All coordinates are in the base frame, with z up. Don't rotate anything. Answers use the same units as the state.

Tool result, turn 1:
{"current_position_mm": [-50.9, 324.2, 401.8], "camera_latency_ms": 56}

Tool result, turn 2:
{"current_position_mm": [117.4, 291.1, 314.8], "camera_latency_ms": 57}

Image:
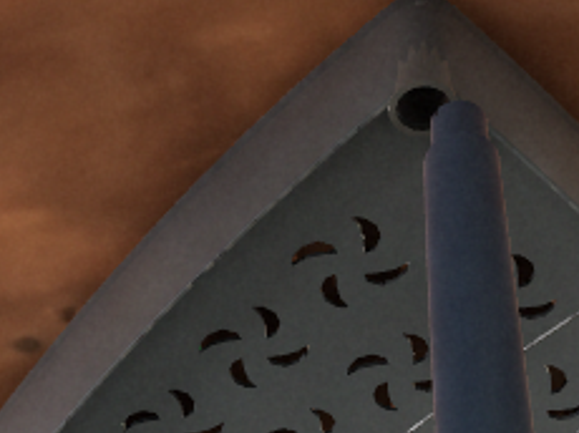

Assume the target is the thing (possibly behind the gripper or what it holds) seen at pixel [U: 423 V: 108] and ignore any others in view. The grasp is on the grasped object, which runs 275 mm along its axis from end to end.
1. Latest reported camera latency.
57 ms
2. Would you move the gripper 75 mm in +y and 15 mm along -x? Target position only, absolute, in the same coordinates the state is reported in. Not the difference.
[102.4, 366.1, 314.8]
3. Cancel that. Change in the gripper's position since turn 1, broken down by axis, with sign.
[168.3, -33.1, -87.0]
